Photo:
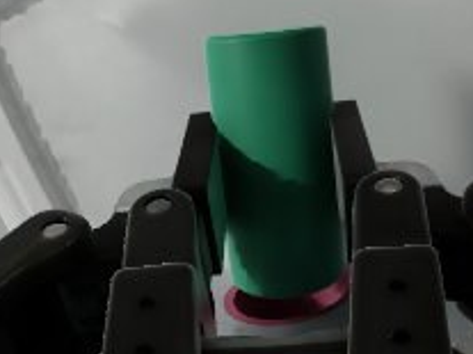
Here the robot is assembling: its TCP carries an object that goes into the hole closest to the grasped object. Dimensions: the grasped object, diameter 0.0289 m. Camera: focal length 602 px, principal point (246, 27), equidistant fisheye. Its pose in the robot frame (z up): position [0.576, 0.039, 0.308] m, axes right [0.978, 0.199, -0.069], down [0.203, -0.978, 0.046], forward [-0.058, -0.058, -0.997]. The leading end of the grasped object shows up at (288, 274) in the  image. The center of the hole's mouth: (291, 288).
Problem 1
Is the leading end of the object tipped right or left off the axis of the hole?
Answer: left
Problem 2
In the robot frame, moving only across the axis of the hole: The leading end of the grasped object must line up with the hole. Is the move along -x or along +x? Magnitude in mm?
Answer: 0.0 mm
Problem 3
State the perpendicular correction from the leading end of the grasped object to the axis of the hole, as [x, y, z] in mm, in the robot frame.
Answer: [0.0, 0.0, 0.1]
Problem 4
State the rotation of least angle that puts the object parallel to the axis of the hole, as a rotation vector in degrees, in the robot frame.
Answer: [0, 0, 6]
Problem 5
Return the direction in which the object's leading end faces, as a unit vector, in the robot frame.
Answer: [0.30, -0.95, 0.01]
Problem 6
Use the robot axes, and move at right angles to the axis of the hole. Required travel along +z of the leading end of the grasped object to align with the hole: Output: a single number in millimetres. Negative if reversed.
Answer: 0.1
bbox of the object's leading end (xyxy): [231, 251, 345, 300]
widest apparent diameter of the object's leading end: 115 px
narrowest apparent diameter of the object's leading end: 48 px
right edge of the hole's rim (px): (350, 274)
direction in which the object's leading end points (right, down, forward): [0.10, 0.99, 0.03]
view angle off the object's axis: 65°
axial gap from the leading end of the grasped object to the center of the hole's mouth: 4.3 mm
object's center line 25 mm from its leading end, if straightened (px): (267, 182)
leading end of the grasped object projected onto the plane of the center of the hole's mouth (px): (291, 288)
